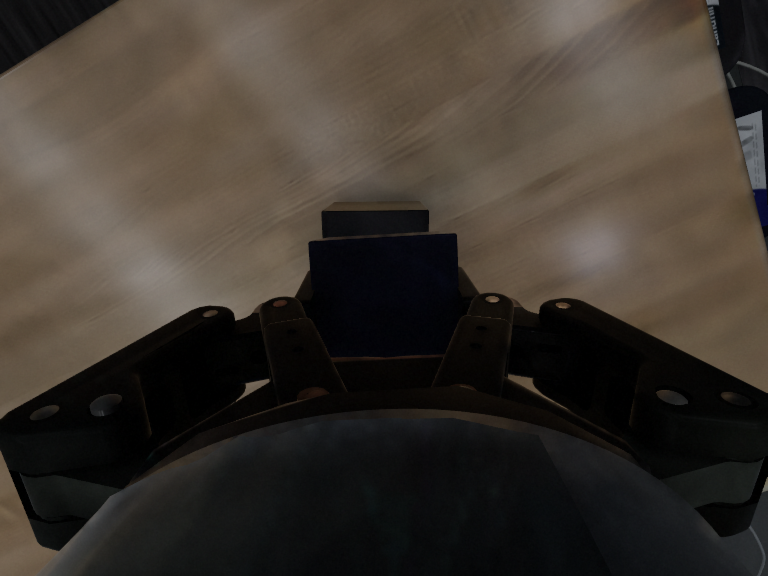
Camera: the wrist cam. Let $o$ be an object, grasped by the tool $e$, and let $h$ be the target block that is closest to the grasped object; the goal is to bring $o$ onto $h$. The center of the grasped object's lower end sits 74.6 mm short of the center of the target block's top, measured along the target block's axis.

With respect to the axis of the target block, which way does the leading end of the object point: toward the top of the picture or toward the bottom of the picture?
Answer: Down
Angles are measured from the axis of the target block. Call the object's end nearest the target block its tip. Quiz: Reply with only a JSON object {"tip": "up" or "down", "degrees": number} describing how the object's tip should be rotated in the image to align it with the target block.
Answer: {"tip": "up", "degrees": 8}
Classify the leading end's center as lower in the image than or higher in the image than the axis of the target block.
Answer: Higher
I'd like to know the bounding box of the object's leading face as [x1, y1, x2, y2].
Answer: [327, 231, 442, 344]
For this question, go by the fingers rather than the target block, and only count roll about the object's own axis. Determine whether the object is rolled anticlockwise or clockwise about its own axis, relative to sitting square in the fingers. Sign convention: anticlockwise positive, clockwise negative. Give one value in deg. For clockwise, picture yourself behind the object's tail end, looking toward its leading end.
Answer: 2
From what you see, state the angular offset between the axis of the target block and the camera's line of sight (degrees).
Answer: 13
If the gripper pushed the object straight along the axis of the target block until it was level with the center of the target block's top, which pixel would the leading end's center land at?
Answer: [386, 255]
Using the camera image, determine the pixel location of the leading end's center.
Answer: [385, 288]
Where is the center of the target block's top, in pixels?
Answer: [375, 263]
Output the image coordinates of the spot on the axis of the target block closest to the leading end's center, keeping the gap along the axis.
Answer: [371, 299]
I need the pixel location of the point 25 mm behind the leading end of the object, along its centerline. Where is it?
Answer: [385, 298]
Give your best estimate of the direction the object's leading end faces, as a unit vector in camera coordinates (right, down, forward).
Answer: [0.00, -0.15, 0.99]
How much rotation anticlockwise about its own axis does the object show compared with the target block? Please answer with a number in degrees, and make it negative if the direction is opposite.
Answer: 3
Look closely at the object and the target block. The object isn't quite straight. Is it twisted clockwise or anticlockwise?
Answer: anticlockwise
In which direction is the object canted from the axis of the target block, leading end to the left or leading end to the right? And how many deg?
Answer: 0 degrees
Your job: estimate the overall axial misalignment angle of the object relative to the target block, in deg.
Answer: 8
